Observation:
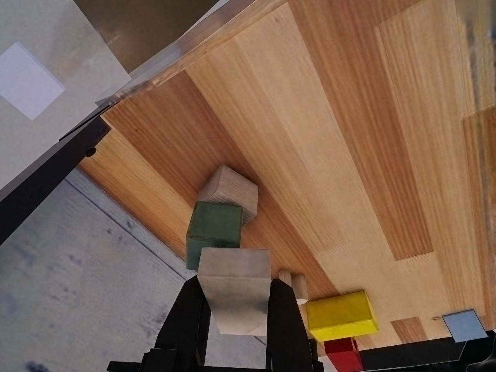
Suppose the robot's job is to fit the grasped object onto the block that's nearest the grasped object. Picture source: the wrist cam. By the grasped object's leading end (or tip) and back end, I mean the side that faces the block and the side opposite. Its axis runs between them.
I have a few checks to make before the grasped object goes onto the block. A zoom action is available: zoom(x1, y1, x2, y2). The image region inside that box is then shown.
zoom(160, 180, 340, 360)
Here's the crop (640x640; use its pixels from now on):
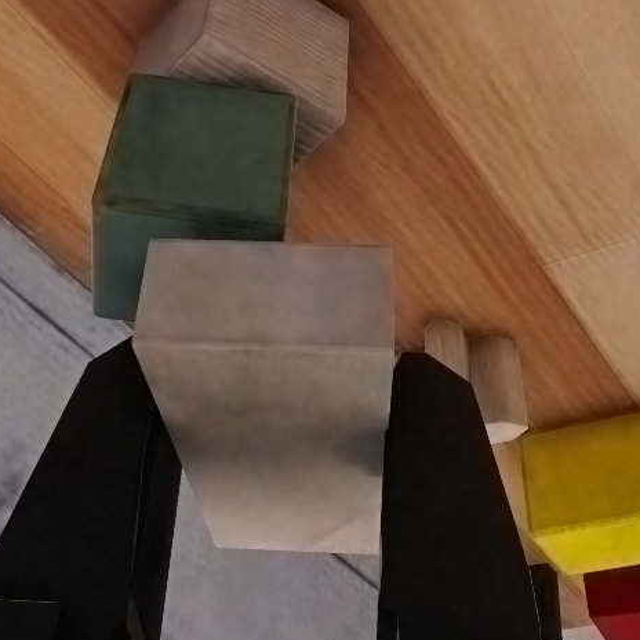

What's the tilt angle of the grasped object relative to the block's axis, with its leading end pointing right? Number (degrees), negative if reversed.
-1

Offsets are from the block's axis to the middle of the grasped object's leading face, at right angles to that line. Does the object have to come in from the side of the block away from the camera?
Yes

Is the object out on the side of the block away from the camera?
Yes

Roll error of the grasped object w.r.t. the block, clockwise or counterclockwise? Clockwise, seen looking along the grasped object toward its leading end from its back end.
Counterclockwise

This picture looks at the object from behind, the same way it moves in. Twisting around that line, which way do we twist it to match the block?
Clockwise.

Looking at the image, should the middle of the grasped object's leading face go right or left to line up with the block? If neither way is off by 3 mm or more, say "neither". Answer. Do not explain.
Left

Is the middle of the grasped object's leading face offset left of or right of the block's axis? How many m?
Right, 0.0183 m

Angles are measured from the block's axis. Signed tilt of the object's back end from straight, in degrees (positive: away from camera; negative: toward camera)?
+10°

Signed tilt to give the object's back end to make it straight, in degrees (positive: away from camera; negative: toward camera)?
-10°

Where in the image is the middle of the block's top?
(183, 276)

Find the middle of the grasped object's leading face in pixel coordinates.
(288, 381)

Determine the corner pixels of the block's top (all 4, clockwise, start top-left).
(86, 200), (288, 226), (267, 343), (89, 321)

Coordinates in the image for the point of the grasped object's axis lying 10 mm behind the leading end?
(284, 447)

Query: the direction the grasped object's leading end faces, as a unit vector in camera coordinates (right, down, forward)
[0.05, -0.75, 0.66]

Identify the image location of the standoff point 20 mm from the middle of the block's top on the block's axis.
(160, 396)

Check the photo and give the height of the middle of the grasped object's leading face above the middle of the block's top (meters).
0.0085 m

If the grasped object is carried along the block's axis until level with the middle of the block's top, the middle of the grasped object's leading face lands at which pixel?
(292, 333)

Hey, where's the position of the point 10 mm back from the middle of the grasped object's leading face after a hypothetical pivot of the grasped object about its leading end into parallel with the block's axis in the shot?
(283, 443)
